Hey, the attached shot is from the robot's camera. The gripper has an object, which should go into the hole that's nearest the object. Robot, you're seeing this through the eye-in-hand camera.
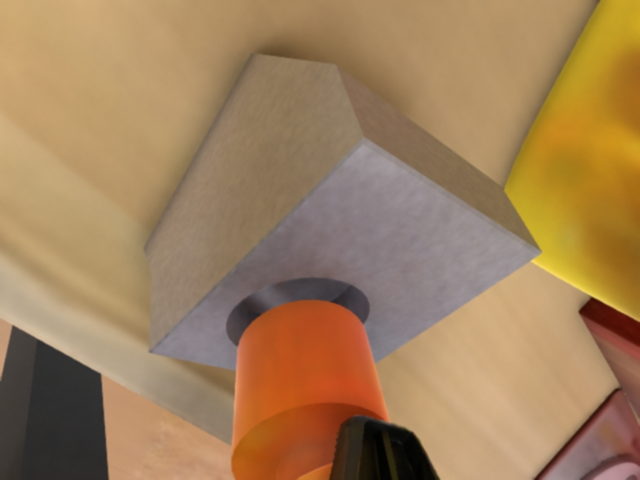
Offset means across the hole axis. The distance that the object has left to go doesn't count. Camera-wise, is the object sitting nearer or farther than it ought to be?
farther

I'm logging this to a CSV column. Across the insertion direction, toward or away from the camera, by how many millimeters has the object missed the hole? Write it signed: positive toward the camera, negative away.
-2.1

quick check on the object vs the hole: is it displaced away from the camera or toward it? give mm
away from the camera, 2.1 mm

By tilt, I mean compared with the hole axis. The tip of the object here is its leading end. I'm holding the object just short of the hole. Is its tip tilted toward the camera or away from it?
Away from the camera.

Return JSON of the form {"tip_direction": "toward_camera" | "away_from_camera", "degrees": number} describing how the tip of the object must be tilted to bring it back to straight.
{"tip_direction": "toward_camera", "degrees": 16}

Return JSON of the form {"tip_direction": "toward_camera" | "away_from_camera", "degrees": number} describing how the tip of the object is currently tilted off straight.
{"tip_direction": "away_from_camera", "degrees": 16}
